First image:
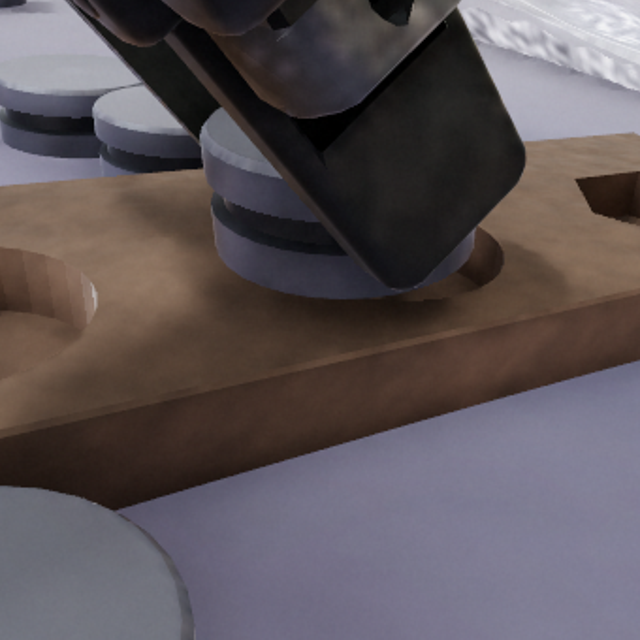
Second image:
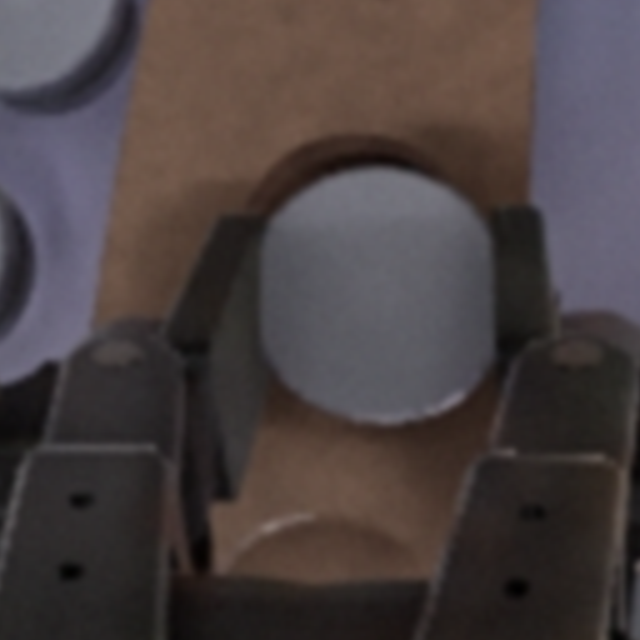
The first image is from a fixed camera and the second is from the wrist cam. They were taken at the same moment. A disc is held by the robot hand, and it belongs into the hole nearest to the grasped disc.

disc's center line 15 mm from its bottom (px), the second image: (377, 292)
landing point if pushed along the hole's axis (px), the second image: (391, 310)
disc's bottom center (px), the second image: (388, 305)
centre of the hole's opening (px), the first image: (386, 243)
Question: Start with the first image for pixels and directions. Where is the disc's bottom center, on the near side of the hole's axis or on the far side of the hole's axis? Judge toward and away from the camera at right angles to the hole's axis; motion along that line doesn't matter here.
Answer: near side
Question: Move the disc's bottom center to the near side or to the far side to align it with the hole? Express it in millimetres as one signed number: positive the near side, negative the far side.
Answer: -10
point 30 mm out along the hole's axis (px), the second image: (327, 188)
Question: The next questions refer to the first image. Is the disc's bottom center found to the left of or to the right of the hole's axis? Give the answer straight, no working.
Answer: left
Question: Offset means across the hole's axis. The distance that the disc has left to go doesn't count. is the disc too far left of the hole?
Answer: yes
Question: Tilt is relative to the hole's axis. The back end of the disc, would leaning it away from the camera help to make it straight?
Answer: Yes
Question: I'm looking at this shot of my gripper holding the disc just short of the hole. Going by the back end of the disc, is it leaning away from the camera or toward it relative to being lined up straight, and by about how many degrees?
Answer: Toward the camera, 2°
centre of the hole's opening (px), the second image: (354, 243)
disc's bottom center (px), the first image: (346, 241)
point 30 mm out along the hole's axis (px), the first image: (404, 27)
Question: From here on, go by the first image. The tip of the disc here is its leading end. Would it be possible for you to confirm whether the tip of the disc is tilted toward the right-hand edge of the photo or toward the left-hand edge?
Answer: It is tilted toward the right-hand edge.
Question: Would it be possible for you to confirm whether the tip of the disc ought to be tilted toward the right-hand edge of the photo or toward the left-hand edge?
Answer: It ought to be tilted toward the left-hand edge.
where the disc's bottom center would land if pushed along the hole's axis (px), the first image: (345, 271)
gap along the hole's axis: 4 mm
